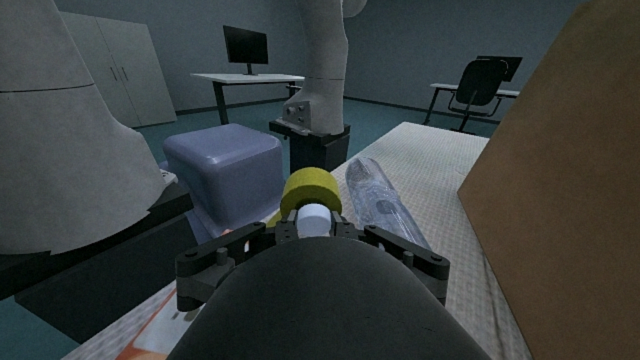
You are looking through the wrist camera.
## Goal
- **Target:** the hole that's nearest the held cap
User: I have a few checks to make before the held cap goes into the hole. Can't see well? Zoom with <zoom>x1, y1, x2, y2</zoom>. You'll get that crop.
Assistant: <zoom>260, 150, 360, 250</zoom>
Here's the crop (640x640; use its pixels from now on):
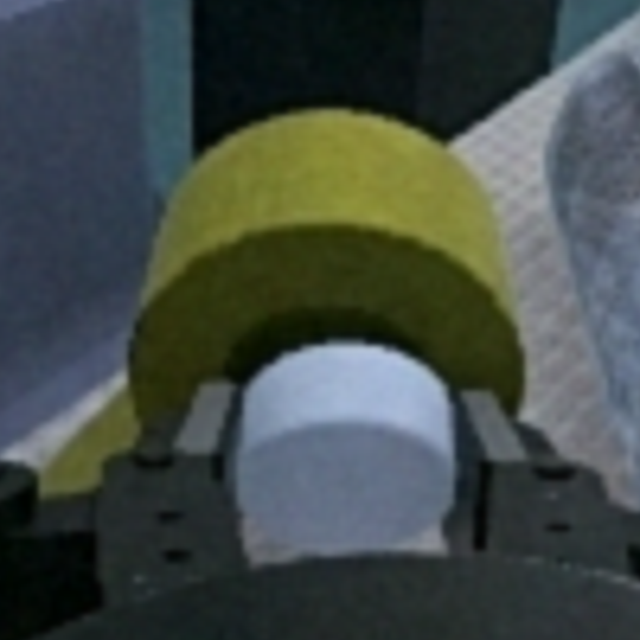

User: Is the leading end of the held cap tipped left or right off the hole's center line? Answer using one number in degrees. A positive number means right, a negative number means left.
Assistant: -1

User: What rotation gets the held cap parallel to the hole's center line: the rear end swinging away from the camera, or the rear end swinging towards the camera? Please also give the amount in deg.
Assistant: 7° towards

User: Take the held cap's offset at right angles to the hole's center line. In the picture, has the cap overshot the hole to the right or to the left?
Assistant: It has overshot to the right.

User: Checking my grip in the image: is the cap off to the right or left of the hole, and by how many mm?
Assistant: Right, 3.0 mm

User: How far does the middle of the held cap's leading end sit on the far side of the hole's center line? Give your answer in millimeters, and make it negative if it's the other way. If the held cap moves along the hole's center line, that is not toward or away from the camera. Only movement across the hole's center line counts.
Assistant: -1.7
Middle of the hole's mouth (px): (327, 388)
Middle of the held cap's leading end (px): (346, 412)
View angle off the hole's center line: 41°
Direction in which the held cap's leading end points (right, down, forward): [-0.02, -0.63, 0.78]
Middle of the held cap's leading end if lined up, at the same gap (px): (326, 420)
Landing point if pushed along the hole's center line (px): (346, 380)
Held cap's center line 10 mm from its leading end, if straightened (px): (345, 459)
